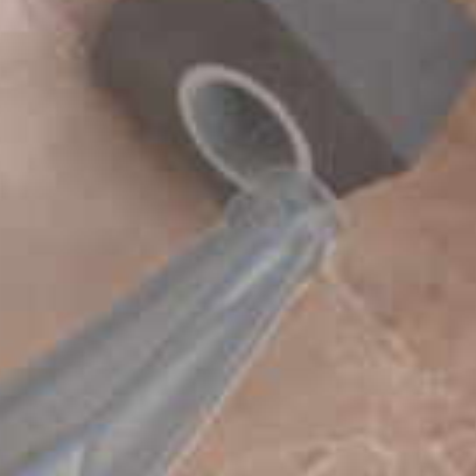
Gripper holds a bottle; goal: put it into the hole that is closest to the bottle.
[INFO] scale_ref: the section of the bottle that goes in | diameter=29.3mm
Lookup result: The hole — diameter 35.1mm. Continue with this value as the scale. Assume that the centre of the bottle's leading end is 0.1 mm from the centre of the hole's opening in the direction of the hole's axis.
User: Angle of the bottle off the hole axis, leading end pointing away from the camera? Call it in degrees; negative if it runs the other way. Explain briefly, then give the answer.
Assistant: If it were straight, the bottle would be seen about 58° from end-on
It's seen about 58° from end-on
Its rear end leans 58 - 58 = 0°
Answer: 0

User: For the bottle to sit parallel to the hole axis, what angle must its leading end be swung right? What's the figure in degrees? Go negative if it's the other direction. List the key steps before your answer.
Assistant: Leading end at (305, 203)
50 mm back along its center line: (180, 339)
If it were straight, that would be at (181, 340)
The difference has a component of 1.3 px left
At about 4.24 px/mm, that's 1.3 / 4.24 = 0.3 mm
Its rear end leans asin(0.3 / 50) = 0° that way
Answer: 0

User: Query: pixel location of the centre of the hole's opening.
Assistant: (242, 135)

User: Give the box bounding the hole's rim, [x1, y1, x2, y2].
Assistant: [190, 79, 298, 188]

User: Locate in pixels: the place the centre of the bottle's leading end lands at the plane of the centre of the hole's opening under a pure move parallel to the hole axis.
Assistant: (306, 203)

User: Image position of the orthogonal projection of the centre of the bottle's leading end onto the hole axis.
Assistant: (242, 136)

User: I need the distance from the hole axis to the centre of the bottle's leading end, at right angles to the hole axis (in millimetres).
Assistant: 24.2
